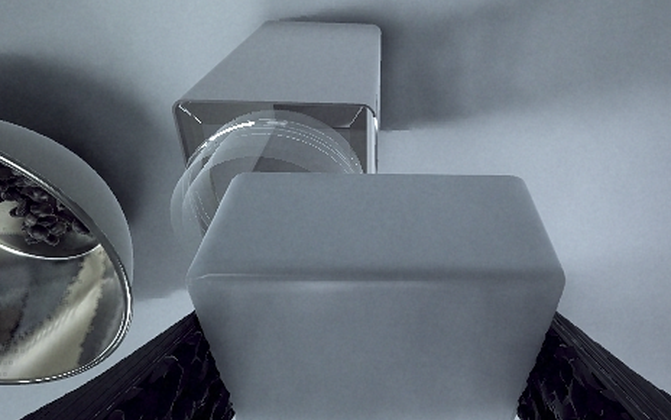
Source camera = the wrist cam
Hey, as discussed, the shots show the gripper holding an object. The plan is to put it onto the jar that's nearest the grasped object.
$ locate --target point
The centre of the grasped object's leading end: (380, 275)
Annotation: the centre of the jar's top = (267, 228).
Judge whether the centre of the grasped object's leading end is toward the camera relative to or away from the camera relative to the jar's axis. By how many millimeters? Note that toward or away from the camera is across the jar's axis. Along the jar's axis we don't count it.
toward, 11.2 mm
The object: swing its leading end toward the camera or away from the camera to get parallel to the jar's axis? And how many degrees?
away, 5 degrees
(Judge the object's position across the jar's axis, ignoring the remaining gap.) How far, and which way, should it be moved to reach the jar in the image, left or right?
30.2 mm left
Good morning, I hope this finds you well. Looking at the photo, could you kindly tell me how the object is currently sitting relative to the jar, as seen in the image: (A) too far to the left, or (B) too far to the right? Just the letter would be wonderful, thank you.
B
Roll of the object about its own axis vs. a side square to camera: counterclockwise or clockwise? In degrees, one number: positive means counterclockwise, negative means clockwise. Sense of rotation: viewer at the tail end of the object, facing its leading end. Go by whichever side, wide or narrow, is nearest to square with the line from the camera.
0
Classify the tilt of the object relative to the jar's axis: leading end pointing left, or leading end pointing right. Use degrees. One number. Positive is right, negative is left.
-1
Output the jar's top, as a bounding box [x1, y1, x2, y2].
[170, 146, 360, 294]
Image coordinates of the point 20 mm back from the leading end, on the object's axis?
(379, 356)
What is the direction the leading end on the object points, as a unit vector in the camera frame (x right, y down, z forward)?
[-0.03, -0.57, 0.82]
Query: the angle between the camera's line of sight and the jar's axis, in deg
41 degrees
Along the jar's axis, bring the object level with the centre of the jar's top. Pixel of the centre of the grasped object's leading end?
(381, 216)
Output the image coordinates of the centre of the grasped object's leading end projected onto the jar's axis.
(244, 288)
